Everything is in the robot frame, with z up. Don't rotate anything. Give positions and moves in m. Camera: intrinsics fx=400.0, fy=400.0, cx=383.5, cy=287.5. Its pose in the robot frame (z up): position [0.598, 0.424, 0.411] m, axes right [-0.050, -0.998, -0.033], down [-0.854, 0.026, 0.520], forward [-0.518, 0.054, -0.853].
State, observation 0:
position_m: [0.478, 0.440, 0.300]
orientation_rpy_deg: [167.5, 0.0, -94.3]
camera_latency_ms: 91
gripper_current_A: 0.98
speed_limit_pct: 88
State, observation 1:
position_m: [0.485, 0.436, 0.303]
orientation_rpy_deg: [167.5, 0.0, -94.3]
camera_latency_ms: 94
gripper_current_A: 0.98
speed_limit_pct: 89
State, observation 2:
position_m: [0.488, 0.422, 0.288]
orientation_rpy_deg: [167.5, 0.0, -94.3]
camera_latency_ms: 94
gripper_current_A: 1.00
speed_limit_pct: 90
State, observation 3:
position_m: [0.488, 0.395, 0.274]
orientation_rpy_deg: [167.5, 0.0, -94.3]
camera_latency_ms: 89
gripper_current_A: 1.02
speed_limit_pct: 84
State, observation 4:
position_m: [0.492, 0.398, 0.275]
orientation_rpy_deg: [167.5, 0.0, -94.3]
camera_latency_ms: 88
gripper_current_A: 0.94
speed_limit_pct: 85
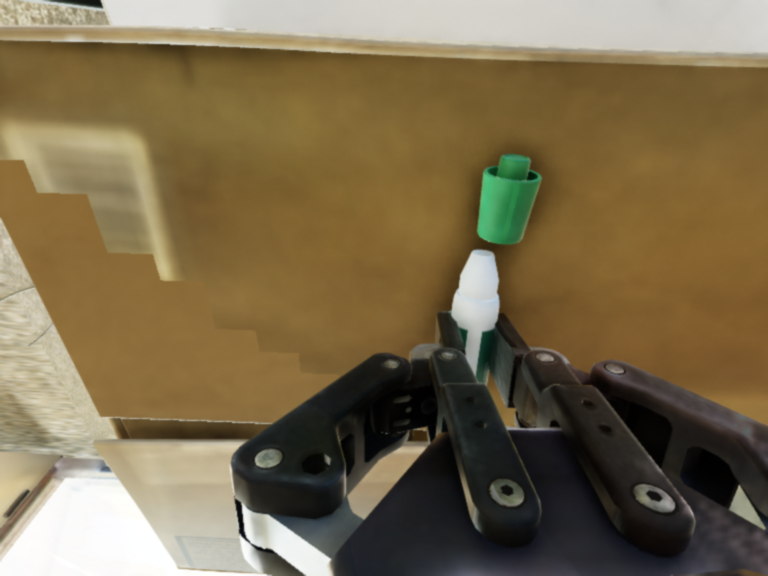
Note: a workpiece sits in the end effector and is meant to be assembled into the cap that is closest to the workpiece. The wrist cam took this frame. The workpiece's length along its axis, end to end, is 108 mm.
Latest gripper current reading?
0.94 A
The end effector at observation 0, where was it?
[0.478, 0.440, 0.300]
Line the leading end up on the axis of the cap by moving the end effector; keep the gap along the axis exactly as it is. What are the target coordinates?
[0.491, 0.393, 0.272]
